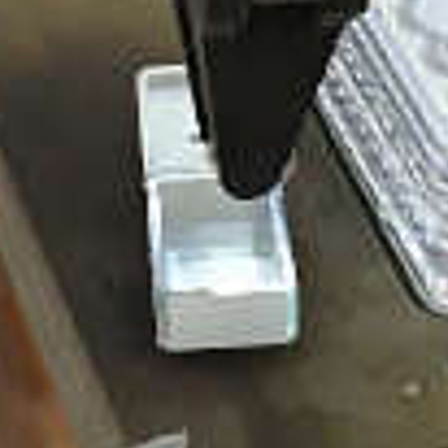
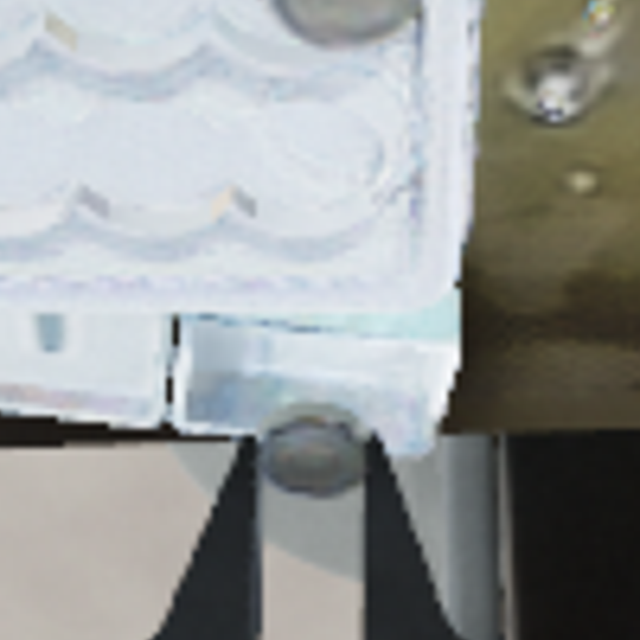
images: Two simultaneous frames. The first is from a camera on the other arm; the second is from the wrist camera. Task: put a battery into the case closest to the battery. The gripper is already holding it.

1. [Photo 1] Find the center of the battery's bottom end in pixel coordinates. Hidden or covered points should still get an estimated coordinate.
(249, 168)
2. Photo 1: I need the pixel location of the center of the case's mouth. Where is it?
(219, 230)
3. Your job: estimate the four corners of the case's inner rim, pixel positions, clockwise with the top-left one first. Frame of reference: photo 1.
(156, 180), (269, 174), (287, 284), (166, 291)
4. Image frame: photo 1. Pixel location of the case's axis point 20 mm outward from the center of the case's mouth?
(218, 103)
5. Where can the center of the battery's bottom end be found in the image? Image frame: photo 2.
(313, 437)
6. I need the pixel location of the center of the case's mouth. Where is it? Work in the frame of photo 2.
(311, 388)
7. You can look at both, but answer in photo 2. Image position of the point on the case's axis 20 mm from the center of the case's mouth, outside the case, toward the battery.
(304, 550)
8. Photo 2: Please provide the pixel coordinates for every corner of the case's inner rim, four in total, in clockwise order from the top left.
(194, 320), (448, 352), (418, 450), (181, 422)
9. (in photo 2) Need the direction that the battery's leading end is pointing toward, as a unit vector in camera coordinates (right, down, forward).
[-0.02, -0.76, 0.65]
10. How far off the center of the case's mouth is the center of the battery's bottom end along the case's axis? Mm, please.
10 mm
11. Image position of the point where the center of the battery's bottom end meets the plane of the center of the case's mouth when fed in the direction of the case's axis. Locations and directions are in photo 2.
(316, 362)
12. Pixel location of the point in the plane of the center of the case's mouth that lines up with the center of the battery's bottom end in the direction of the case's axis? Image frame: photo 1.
(249, 228)
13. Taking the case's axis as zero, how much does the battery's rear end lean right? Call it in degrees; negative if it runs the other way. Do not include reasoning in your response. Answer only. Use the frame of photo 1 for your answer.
+3
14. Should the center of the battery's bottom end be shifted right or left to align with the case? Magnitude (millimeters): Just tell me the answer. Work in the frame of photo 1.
4 mm left
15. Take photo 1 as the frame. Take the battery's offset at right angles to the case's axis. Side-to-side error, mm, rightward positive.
4 mm
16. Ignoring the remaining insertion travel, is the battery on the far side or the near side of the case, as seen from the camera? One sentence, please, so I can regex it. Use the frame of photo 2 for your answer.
It is on the near side.
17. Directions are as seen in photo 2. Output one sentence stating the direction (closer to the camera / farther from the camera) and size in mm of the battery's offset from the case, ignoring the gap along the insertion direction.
The battery is 4 mm closer to the camera.
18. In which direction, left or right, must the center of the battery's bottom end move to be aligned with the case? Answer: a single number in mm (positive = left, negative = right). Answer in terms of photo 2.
0
